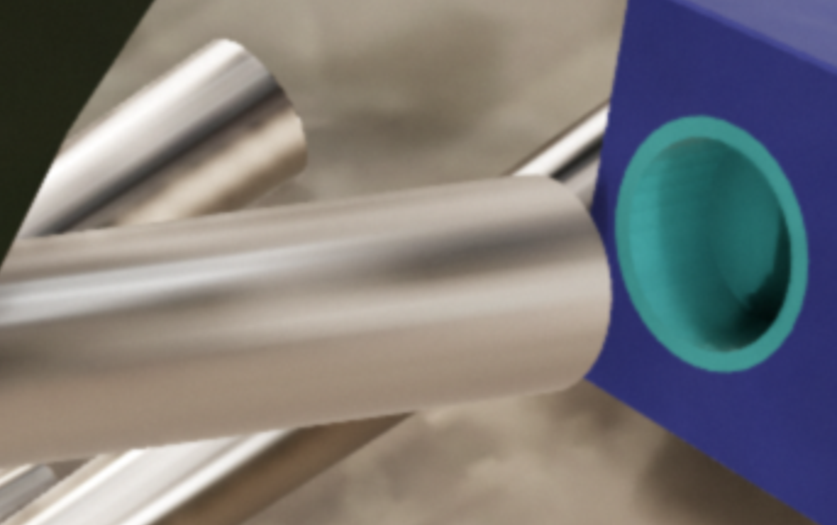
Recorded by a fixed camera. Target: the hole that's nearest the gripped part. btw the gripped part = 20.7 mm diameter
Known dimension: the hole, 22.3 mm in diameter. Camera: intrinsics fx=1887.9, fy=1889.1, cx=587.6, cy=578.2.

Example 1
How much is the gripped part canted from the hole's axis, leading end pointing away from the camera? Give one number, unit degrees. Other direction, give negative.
-1
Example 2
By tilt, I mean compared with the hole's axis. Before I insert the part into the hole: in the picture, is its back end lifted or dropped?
Lifted
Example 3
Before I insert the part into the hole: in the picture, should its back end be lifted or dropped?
Dropped
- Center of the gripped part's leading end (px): (540, 283)
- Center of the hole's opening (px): (707, 246)
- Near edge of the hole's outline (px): (787, 225)
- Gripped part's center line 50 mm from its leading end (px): (63, 348)
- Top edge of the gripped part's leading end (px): (520, 175)
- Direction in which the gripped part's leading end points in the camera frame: [0.74, -0.20, 0.64]
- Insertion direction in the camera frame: [0.70, -0.29, 0.65]
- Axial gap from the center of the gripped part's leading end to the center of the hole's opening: 24 mm
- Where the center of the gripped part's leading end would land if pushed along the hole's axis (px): (702, 241)
